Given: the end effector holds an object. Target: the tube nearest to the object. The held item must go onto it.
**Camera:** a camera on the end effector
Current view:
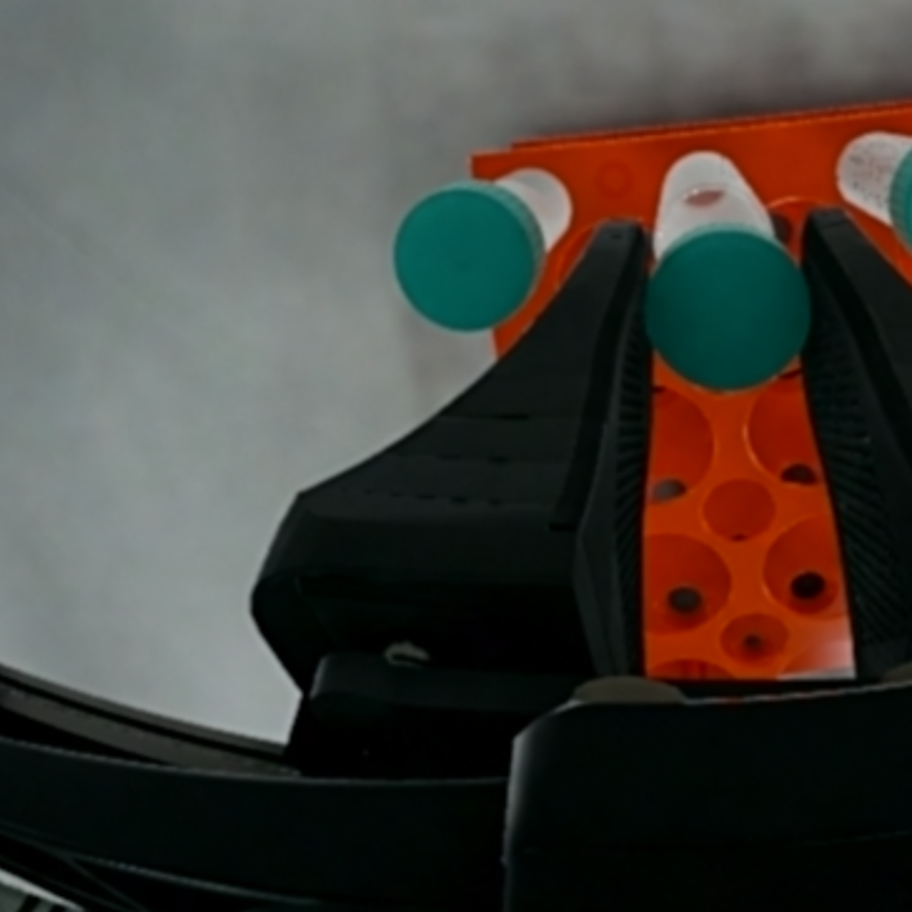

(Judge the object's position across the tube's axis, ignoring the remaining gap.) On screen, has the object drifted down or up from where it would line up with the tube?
Down
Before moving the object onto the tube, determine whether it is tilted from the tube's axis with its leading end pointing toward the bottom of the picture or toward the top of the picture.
Down
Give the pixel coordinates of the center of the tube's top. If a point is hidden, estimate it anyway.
[714, 241]
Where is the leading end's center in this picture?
[725, 299]
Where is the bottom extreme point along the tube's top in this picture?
[714, 299]
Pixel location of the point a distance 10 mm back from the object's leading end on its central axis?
[728, 312]
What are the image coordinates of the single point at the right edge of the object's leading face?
[804, 298]
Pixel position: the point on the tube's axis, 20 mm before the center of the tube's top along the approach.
[720, 268]
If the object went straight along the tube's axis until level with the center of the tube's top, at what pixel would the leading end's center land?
[724, 292]
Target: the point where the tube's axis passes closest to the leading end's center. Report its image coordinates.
[715, 246]
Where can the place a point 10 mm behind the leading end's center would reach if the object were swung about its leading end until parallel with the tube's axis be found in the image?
[729, 317]
